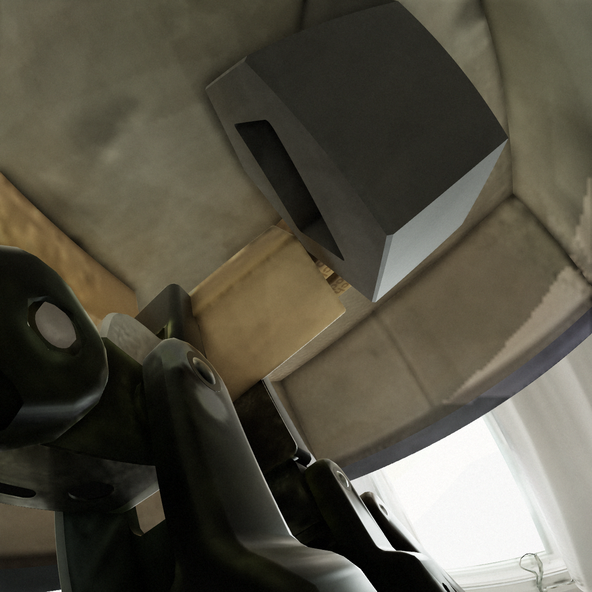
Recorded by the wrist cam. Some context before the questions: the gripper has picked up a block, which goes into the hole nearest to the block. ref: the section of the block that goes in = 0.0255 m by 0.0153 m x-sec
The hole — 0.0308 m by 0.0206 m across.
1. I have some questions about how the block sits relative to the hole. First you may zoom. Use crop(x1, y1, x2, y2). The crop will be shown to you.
crop(100, 90, 440, 430)
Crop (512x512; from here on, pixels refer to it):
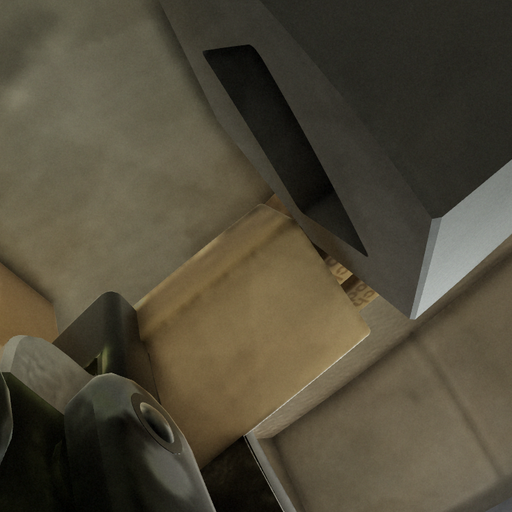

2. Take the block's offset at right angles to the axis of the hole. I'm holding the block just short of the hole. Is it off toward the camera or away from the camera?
It's off away from the camera.

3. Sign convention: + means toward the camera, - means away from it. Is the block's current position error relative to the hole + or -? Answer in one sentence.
The error is -.

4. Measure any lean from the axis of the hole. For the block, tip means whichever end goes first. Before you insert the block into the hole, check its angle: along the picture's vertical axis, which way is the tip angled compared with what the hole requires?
Up

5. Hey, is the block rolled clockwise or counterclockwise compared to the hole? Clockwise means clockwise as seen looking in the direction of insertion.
Counterclockwise

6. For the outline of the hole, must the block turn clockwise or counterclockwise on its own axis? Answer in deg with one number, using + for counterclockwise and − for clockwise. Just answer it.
-8.0

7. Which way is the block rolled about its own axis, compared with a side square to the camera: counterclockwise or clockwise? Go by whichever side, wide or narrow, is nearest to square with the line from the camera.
Clockwise

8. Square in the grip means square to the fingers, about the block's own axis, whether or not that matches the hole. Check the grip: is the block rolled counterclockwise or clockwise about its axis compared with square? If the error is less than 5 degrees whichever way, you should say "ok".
ok

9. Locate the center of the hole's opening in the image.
x=282, y=148

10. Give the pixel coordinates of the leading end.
x=317, y=266

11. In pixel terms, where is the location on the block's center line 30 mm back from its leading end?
x=178, y=384

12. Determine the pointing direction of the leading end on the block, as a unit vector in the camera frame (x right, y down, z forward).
[0.76, -0.65, 0.06]

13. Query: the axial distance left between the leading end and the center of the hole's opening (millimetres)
3 mm

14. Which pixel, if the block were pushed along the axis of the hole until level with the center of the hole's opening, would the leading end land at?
x=333, y=253
